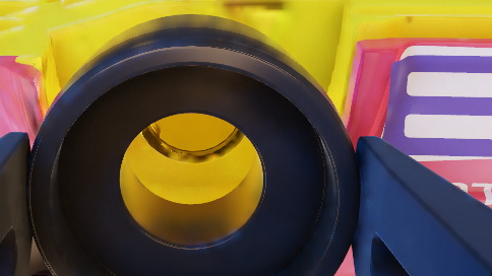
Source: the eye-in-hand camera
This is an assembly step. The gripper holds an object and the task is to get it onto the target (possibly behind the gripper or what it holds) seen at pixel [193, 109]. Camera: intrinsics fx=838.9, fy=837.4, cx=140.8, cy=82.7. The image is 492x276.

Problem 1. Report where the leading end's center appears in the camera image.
(190, 144)
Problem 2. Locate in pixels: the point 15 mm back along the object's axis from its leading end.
(191, 180)
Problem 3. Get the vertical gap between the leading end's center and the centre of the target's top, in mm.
3.5
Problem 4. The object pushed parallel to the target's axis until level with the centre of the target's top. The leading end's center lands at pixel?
(190, 136)
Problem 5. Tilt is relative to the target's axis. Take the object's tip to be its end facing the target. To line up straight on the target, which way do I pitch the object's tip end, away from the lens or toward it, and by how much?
Toward the lens, 2°
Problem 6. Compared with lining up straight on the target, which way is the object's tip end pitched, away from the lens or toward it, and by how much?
Away from the lens, 2°
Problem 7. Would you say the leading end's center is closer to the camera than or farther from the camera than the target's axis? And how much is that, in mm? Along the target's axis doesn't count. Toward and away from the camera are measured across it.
4.7 mm farther
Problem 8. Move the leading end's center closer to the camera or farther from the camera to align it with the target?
Closer
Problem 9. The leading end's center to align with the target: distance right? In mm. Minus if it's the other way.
0.5
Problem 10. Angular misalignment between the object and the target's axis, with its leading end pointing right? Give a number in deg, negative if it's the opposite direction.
0
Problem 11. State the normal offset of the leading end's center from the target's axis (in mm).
4.7
